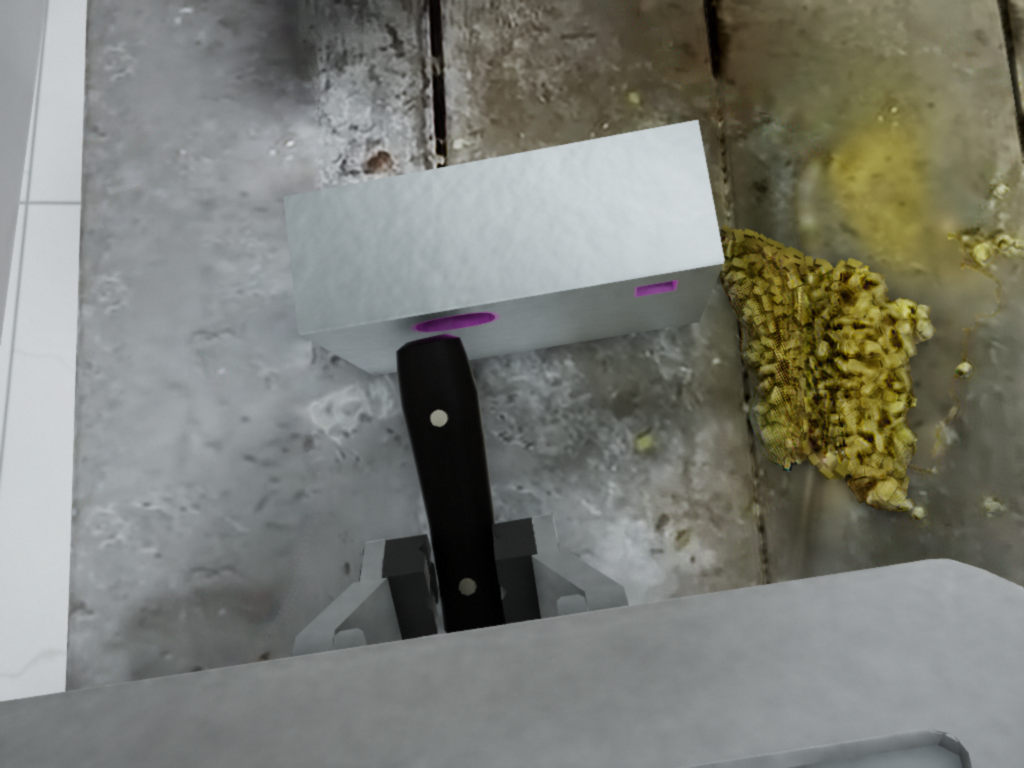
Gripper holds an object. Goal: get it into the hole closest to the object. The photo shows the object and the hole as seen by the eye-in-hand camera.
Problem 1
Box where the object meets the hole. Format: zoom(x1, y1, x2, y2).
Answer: zoom(250, 260, 600, 610)
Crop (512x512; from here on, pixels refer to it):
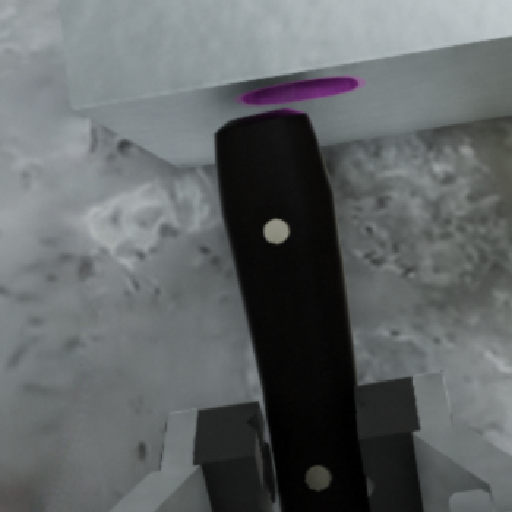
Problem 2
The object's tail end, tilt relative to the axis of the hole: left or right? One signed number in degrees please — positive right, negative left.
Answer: 1
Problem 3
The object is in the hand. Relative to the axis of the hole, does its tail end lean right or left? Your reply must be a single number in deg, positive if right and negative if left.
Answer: 1
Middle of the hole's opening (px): (300, 91)
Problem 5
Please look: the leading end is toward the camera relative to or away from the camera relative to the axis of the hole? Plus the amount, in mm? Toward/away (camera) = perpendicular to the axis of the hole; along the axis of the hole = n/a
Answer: Away, 0.3 mm
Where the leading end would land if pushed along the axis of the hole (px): (261, 97)
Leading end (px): (263, 111)
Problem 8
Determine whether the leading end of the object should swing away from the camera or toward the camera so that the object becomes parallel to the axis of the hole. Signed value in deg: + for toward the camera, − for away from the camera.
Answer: -10
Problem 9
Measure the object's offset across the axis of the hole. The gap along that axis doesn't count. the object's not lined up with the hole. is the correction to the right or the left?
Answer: to the right
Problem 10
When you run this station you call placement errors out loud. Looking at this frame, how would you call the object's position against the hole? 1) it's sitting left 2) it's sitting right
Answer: 1
